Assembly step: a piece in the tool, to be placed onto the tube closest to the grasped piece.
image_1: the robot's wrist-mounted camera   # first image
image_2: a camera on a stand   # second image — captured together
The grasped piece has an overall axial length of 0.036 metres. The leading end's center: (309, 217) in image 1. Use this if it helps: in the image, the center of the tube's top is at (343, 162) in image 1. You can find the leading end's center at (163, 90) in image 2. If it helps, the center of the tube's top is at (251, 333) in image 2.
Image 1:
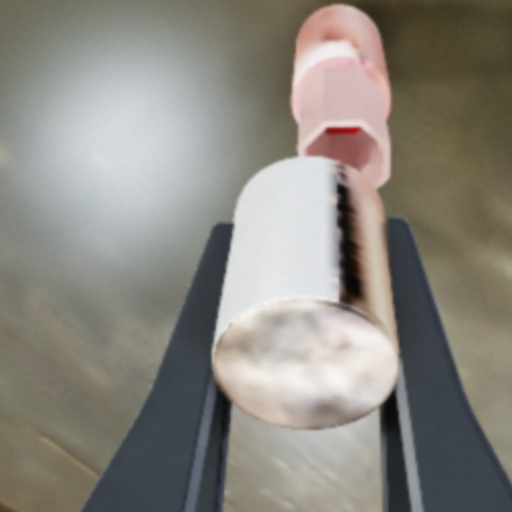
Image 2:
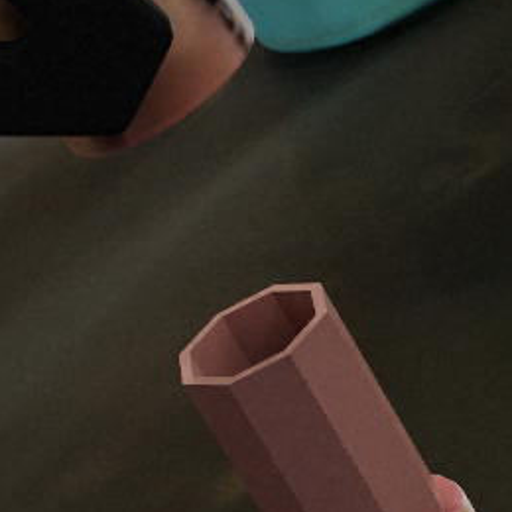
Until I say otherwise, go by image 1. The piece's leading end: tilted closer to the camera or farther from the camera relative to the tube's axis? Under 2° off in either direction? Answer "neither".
Closer

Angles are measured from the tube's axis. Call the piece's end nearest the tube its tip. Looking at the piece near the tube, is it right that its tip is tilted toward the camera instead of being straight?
Yes

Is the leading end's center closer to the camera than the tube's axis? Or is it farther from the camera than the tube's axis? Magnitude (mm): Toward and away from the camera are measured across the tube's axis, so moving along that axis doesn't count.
4.6 mm closer

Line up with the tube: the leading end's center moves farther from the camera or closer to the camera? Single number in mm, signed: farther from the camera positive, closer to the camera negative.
4.6
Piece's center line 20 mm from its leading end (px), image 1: (307, 293)
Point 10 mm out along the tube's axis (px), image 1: (344, 185)
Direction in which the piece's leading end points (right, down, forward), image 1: [0.04, -0.55, 0.83]
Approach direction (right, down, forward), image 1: [0.05, -0.48, 0.87]
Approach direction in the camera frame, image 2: [0.48, 0.79, 0.39]
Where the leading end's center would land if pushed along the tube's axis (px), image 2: (281, 292)
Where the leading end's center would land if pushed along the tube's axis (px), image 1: (312, 143)
